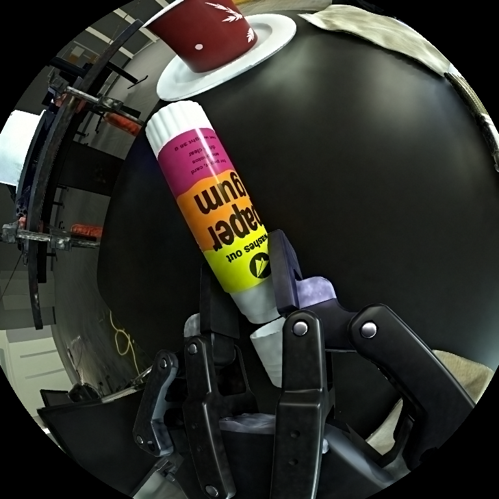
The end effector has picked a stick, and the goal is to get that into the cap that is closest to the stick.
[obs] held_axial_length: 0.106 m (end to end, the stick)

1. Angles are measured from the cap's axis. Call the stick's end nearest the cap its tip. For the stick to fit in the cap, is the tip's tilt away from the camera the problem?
Yes

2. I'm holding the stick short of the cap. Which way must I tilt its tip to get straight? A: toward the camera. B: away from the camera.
A

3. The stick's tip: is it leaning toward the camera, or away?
away

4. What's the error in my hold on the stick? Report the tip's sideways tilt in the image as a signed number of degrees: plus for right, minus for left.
3°
